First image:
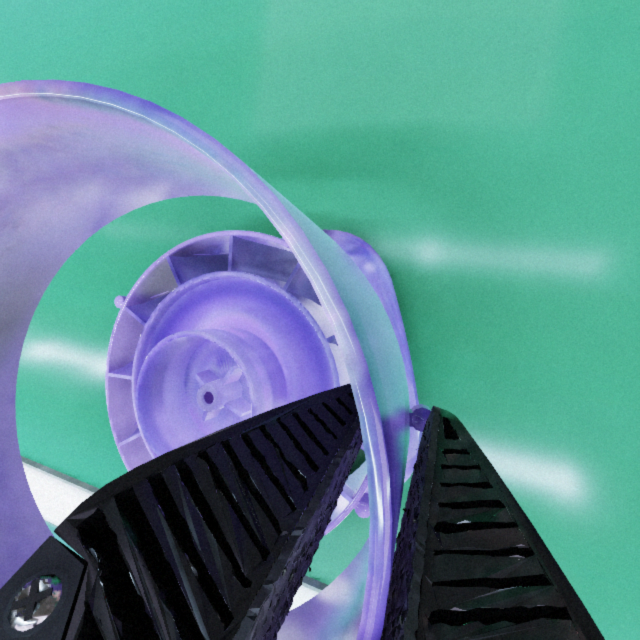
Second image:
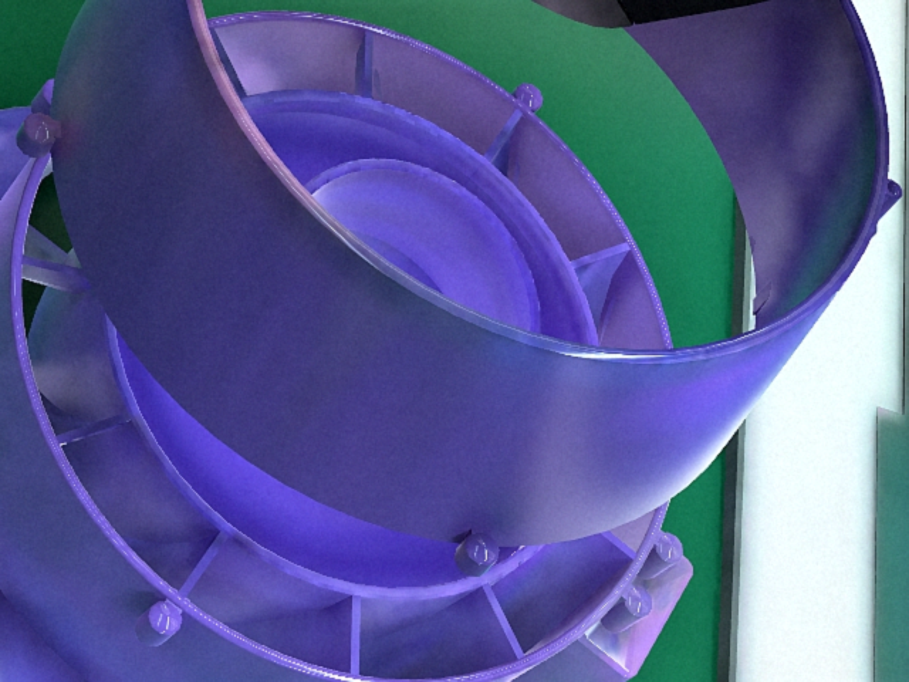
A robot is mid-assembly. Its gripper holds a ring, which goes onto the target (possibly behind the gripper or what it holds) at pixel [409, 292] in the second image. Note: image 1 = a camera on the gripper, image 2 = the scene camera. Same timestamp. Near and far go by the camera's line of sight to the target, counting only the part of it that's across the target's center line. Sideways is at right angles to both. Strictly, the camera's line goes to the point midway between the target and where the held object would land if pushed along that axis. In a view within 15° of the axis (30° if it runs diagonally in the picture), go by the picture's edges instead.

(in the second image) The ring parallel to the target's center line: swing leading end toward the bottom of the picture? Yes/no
No

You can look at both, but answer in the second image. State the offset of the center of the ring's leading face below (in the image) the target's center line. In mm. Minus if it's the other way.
-9

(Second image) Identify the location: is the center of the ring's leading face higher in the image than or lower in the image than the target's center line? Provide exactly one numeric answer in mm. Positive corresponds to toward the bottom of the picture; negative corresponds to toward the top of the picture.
-9

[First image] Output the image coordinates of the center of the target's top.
(190, 404)

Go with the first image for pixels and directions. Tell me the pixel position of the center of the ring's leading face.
(183, 405)

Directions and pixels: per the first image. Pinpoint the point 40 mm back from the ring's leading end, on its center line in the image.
(42, 454)

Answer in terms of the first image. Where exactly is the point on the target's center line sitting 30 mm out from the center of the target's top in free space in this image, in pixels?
(108, 433)

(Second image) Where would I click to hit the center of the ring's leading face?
(423, 200)

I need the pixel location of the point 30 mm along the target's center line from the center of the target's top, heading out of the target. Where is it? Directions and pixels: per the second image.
(492, 215)

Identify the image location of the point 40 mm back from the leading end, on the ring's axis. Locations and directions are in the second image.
(525, 57)

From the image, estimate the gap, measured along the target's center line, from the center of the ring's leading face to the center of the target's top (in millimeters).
14 mm

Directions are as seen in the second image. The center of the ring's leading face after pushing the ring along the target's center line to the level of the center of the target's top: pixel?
(385, 237)

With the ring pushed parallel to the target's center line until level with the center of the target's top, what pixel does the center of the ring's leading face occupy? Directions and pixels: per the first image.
(214, 394)

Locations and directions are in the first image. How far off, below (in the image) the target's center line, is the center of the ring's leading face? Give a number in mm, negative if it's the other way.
0

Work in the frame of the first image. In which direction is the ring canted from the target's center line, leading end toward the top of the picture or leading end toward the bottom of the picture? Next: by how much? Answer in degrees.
0 deg

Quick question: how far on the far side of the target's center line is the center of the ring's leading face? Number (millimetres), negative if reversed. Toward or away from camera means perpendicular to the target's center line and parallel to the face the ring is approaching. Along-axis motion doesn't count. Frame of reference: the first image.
-10

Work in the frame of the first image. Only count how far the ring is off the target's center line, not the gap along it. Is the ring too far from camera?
No
